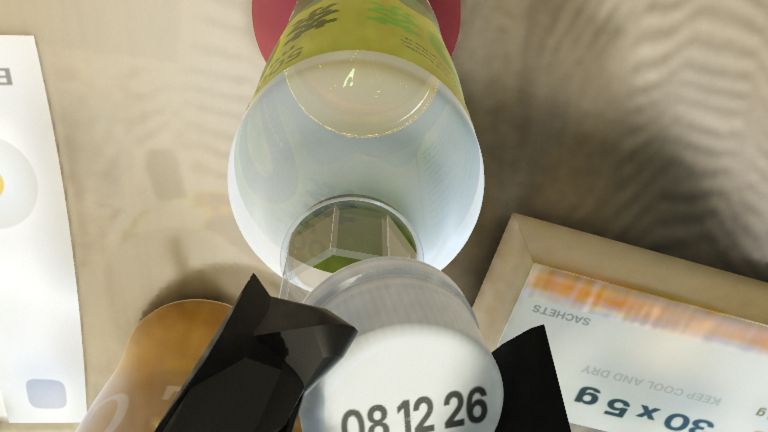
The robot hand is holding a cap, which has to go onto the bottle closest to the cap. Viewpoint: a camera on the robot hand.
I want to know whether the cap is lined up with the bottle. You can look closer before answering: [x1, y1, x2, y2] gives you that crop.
[150, 92, 490, 432]
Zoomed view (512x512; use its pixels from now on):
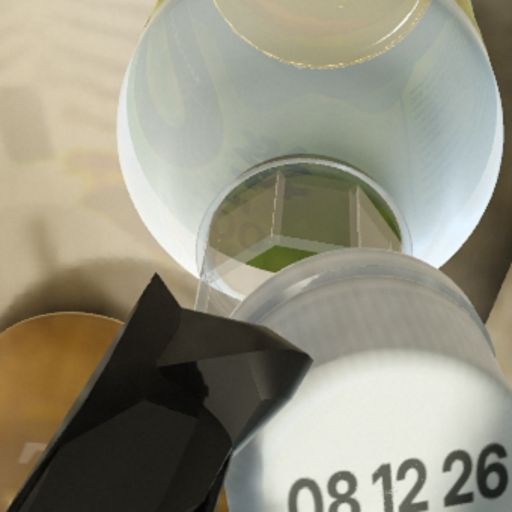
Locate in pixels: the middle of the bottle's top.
[297, 331]
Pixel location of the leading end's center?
[347, 372]
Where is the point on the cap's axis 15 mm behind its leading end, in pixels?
[375, 452]
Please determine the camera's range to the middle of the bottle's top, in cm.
13.6 cm
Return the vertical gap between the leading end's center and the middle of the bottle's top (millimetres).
8 mm
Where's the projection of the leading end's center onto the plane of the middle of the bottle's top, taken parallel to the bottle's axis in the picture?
[346, 330]
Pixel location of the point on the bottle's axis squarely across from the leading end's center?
[295, 373]
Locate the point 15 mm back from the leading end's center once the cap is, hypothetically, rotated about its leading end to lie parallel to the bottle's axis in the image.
[348, 459]
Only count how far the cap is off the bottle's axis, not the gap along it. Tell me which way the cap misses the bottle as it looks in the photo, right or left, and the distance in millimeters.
Right, 6 millimeters
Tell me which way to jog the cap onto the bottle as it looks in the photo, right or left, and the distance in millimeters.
Left, 6 millimeters
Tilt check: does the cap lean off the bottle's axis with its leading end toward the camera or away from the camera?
Away
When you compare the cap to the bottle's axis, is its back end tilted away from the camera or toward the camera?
Toward
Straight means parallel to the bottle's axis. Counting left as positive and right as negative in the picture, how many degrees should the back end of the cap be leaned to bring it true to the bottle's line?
10°
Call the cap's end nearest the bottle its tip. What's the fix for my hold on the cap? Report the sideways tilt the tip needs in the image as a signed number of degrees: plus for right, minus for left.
10°
